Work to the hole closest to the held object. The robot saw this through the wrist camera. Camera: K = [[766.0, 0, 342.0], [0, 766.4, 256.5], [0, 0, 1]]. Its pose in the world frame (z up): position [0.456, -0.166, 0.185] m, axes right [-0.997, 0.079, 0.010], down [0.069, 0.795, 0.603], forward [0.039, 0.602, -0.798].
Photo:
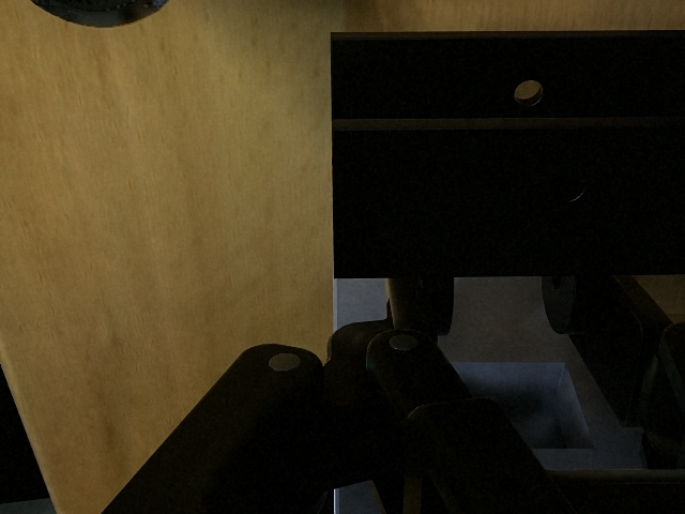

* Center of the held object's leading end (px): (493, 317)
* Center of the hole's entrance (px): (496, 402)
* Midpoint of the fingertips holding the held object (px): (494, 282)
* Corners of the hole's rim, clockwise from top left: (408, 362), (565, 362), (595, 448), (418, 448)
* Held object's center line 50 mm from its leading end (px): (531, 115)
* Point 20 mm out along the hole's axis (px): (510, 336)
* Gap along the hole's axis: 17.9 mm
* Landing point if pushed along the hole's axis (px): (482, 375)
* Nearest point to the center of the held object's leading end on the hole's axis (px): (508, 344)
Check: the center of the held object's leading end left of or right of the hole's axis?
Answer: Left
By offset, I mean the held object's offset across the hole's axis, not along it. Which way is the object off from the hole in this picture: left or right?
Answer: left
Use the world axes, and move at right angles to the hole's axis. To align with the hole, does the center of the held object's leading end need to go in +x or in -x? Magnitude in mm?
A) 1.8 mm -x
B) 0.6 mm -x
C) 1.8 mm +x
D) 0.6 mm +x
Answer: A
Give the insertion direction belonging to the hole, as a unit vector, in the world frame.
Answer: [0.10, 1.00, 0.00]
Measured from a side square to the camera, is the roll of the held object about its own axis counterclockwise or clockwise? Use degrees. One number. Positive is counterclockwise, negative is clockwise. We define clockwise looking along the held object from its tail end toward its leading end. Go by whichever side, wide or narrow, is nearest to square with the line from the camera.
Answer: 17.0
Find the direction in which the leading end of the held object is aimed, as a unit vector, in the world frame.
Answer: [0.08, 0.99, -0.07]
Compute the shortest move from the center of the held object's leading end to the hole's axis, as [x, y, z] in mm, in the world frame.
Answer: [-1.8, 0.2, 8.3]
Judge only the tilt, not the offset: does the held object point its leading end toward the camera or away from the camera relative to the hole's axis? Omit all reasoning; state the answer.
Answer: Away
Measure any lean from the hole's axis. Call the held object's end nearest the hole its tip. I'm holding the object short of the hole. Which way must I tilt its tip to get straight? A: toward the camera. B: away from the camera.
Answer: A
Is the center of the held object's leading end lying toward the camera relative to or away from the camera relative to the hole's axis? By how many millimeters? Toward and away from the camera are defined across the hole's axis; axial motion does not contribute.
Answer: Away, 7.4 mm
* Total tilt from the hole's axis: 3.9°
